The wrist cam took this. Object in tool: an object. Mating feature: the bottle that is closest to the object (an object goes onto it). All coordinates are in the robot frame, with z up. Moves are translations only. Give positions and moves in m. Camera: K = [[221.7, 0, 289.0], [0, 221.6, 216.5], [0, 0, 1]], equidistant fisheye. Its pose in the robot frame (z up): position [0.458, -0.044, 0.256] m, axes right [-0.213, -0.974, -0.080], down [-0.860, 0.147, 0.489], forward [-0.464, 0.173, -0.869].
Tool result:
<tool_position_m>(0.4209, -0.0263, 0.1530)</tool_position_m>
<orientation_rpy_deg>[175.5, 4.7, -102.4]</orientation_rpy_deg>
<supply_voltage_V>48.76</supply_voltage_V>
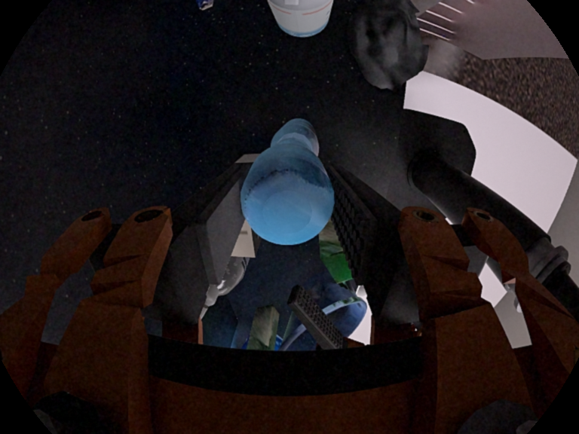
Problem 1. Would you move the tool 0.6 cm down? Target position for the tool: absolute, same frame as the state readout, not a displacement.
(0.4209, -0.0263, 0.1470)
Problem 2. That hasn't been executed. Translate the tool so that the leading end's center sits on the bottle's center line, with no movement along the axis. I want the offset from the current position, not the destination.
(-0.0032, 0.0030, 0.0000)
